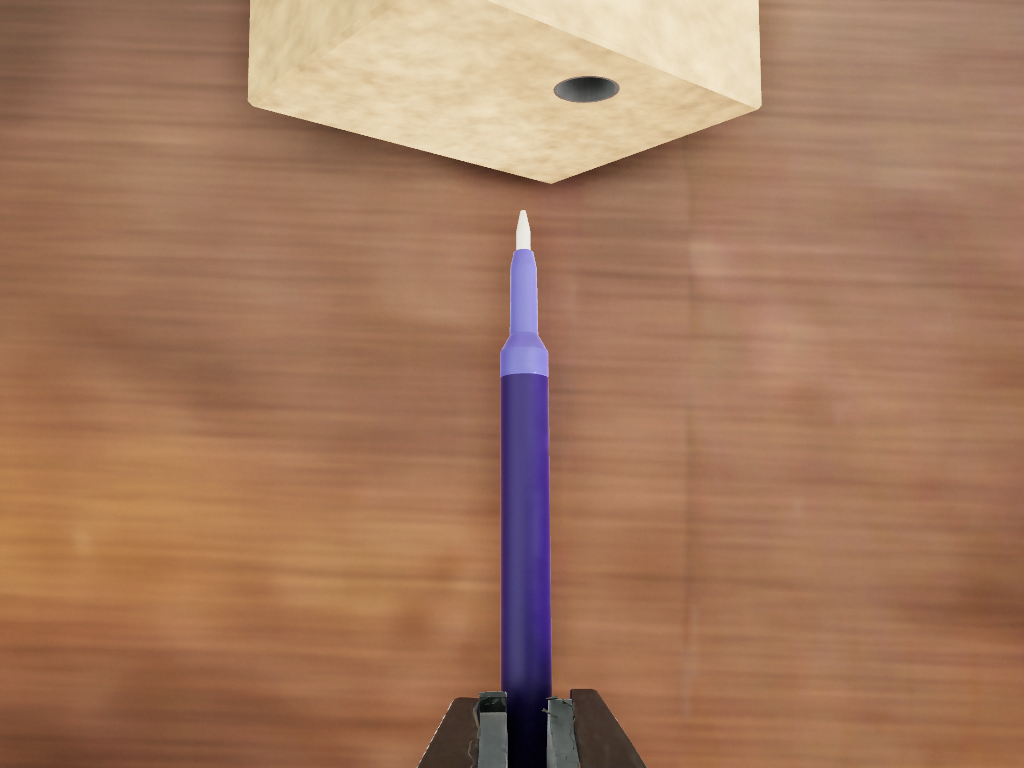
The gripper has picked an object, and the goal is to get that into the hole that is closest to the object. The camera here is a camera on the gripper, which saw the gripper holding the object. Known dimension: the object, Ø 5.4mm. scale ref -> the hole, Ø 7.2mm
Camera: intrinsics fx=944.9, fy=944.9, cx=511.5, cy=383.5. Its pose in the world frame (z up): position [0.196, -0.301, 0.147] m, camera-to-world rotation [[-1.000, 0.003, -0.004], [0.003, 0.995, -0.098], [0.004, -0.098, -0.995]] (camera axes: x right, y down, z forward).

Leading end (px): [523, 211]
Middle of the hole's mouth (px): [586, 89]
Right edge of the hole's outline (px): [616, 89]
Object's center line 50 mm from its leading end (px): [526, 658]
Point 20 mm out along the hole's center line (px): [588, 252]
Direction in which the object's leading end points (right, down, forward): [0.00, -0.97, 0.22]
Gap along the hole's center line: 15.6 mm
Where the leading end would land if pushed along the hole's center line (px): [522, 81]
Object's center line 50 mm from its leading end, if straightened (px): [525, 651]

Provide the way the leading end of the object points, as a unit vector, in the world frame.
[0.00, -0.99, -0.13]

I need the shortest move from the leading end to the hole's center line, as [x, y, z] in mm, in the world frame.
[-7.7, 0.0, -2.4]

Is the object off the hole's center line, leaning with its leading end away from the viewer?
Yes

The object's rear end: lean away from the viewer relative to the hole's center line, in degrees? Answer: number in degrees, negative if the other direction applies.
-7

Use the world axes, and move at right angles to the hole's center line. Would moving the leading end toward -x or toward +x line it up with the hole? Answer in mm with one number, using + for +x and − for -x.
-7.7

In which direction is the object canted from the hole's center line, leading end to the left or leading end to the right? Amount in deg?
0 deg
